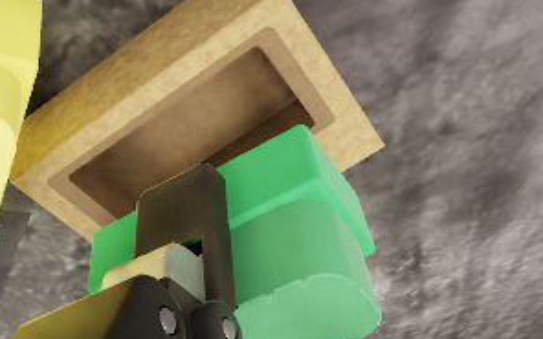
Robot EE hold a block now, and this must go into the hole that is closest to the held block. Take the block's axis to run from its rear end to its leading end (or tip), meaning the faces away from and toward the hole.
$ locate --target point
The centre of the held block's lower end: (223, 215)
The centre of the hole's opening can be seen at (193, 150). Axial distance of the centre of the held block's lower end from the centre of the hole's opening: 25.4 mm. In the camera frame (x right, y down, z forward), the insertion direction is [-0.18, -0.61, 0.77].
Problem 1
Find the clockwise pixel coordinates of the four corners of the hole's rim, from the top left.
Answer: (65, 177), (257, 43), (317, 124), (140, 237)
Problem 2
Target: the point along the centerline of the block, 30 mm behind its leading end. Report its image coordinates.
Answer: (236, 314)
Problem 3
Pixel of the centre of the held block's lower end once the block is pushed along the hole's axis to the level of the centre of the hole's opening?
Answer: (206, 156)
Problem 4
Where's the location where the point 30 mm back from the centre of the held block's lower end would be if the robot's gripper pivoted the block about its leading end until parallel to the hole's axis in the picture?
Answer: (250, 307)
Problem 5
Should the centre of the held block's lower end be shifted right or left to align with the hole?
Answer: left
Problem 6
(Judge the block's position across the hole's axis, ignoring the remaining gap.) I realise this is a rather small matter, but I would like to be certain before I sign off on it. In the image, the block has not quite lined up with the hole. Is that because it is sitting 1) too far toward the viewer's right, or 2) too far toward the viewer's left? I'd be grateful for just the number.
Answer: 1
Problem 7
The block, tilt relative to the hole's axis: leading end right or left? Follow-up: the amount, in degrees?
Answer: right, 6.8°
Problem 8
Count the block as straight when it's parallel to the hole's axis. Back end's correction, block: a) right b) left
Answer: a
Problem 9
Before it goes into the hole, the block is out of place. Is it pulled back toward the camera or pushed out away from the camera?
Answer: Pushed out
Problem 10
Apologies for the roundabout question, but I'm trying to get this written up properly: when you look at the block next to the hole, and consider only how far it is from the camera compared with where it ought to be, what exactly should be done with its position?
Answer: Move it closer to the camera
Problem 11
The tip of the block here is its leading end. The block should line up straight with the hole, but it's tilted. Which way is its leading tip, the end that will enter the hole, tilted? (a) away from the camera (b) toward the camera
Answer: b
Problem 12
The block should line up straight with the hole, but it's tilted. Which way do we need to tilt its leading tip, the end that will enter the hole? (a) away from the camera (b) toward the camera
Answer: a
